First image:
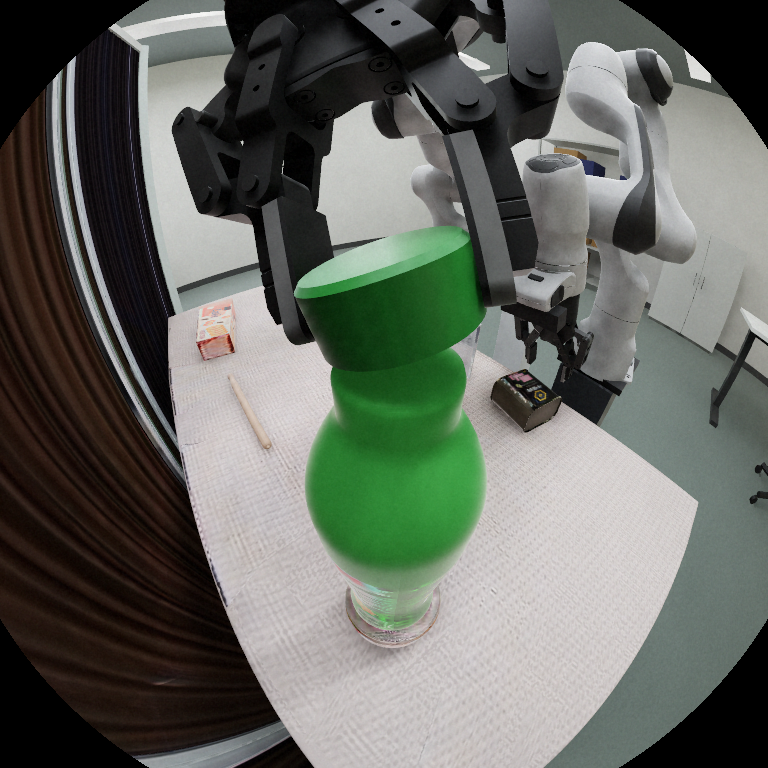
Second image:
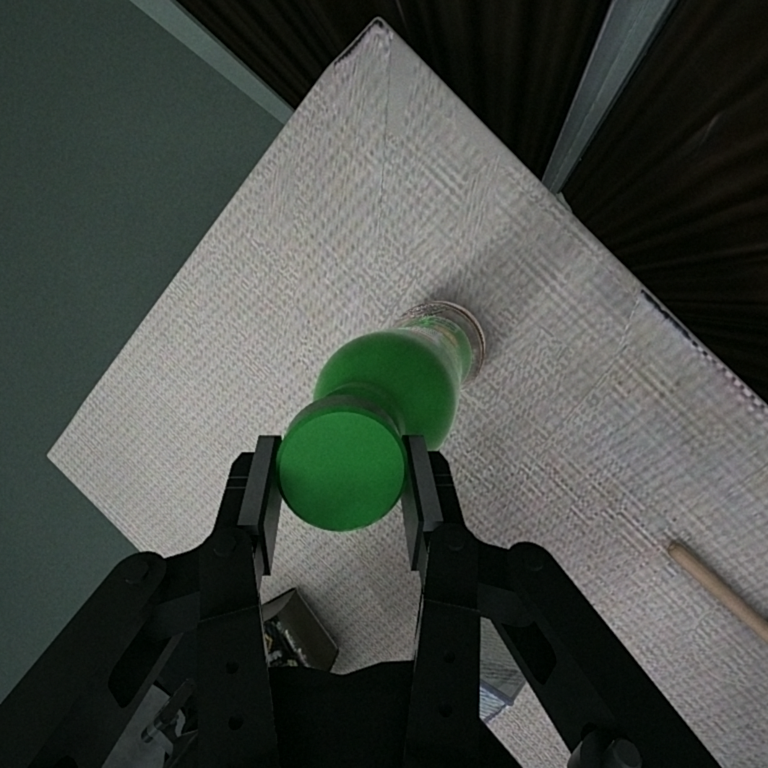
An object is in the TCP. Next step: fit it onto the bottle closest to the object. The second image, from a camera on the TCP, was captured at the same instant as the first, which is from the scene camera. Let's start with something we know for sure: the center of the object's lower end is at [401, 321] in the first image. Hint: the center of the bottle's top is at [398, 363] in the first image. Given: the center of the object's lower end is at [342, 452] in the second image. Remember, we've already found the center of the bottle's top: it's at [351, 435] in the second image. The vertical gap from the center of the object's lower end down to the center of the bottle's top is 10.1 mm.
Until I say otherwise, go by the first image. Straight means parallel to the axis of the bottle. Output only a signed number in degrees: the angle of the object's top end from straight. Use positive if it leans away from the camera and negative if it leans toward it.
2.4
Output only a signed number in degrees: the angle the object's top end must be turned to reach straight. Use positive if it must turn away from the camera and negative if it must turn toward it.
-2.4
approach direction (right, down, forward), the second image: [0.22, -0.19, 0.96]
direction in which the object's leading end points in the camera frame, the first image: [0.32, 0.78, 0.53]
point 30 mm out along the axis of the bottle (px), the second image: [321, 465]
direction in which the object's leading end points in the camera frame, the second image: [-0.09, -0.19, 0.98]
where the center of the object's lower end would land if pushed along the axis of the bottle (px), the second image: [351, 443]
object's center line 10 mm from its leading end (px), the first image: [388, 282]
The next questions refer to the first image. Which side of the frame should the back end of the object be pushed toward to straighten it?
Right
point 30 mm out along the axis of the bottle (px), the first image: [400, 239]
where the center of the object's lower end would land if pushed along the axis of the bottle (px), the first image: [401, 356]
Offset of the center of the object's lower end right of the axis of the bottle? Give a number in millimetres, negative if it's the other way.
+0.5
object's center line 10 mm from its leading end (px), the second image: [342, 463]
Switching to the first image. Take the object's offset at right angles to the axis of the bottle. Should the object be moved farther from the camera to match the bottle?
No
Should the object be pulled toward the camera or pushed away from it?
pulled
